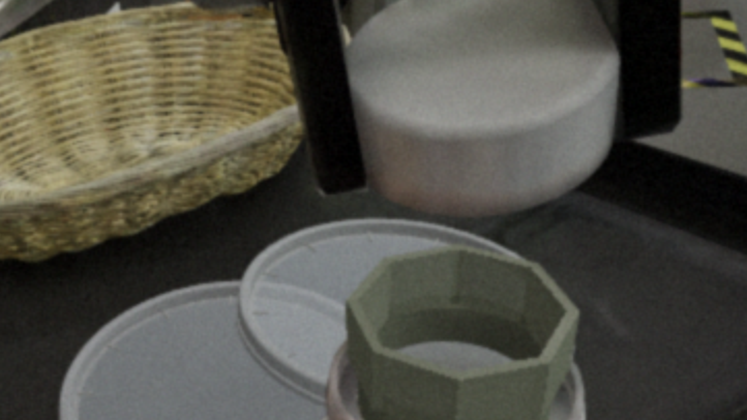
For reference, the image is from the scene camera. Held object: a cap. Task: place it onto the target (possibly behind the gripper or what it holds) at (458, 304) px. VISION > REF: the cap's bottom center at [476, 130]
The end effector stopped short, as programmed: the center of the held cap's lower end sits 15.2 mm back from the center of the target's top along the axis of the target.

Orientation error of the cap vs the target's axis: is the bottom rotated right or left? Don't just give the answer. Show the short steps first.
Bottom at [476, 130]
10 mm back along its center line: [474, 71]
If it were straight, that would be at [481, 62]
The difference has a component of 6.3 px left
At about 8.07 px/mm, that's 6.3 / 8.07 = 0.8 mm
Its top leans asin(0.8 / 10) = 5° that way, so its bottom points right
So: Right
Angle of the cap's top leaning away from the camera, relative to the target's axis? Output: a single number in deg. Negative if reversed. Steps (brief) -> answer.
If it were straight, the cap would be seen about 63° from end-on
It's seen about 50° from end-on
Its top leans 63 - 50 = 13° toward the camera, so its bottom points away from the camera
So: -13
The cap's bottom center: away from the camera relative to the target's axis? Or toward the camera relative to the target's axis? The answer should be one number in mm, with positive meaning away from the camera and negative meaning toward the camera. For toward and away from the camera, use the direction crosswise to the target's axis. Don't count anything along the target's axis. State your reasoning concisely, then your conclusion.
Bottom at [476, 130], target at [458, 304]
Gap along the axis ≈ 15.2 mm
Pushed straight on, it lands at [469, 223]
Its miss has a component of 81.4 px away from the camera
Scale that way ≈ 4.11 px/mm
Offset = 81.4 / 4.11 = 19.8 mm
So: +19.8
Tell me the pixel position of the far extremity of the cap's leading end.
[479, 56]
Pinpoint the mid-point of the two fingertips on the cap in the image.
[481, 151]
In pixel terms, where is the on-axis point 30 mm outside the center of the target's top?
[474, 94]
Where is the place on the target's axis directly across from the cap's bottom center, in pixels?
[466, 206]
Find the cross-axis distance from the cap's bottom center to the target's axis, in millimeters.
19.8 mm
